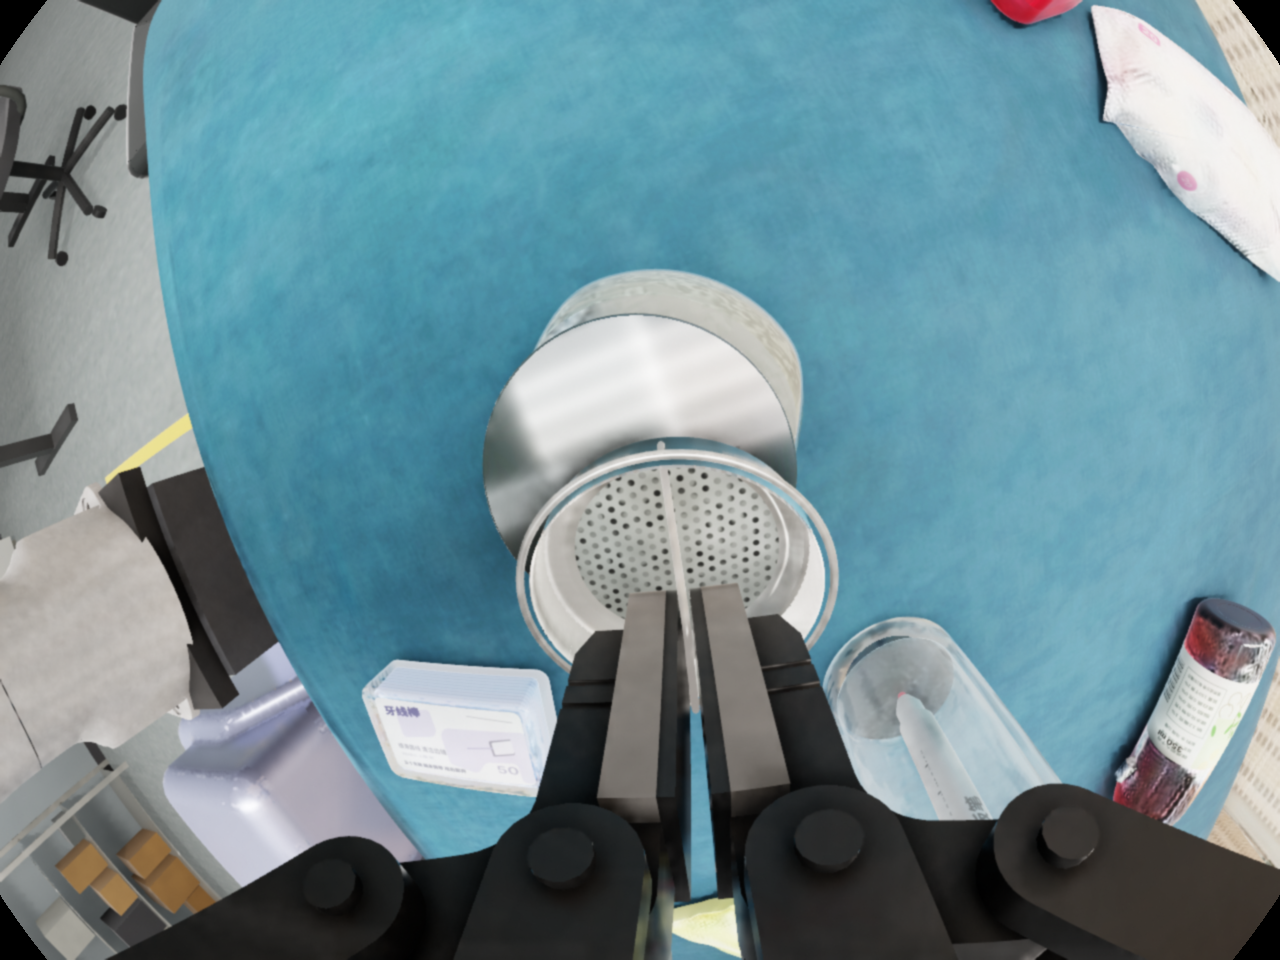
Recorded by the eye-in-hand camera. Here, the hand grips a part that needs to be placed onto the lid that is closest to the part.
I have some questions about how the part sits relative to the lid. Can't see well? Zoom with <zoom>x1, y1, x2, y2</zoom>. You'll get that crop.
<zoom>310, 70, 1000, 760</zoom>
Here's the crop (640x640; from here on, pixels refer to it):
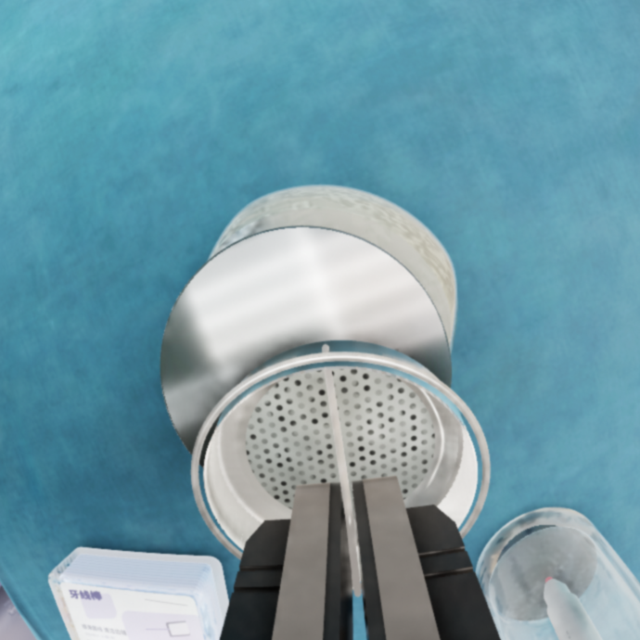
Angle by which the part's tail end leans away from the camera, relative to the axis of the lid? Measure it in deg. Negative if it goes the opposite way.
12
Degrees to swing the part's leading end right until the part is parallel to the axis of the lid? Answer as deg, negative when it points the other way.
5
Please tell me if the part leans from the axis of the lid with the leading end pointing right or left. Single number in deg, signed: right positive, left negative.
-5
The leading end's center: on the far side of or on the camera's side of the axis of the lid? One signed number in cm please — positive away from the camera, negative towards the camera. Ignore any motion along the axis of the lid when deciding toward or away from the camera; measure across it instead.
0.84
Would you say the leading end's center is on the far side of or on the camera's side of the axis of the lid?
Far side
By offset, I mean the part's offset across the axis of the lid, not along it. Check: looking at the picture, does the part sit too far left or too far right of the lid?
Too far right
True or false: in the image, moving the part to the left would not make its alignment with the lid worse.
True
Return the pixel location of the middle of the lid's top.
(301, 378)
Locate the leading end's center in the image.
(340, 449)
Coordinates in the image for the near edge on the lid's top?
(336, 228)
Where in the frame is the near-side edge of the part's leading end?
(372, 344)
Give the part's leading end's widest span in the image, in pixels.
229
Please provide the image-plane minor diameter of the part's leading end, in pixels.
191
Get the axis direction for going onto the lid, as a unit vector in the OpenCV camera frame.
[0.10, -0.23, 0.97]
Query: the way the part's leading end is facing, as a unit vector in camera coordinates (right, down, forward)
[0.05, -0.44, 0.90]
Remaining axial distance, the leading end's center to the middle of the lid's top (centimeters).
Unclear from nearly end-on: about 0.30 to 1.50 cm. A look from the side would settle it.
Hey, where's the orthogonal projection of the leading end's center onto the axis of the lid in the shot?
(293, 394)
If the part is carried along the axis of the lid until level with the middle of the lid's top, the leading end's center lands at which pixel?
(342, 427)
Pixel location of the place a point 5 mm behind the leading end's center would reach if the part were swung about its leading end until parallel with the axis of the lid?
(339, 459)
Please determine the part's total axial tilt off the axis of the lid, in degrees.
13
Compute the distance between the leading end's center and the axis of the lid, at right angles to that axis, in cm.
1.38
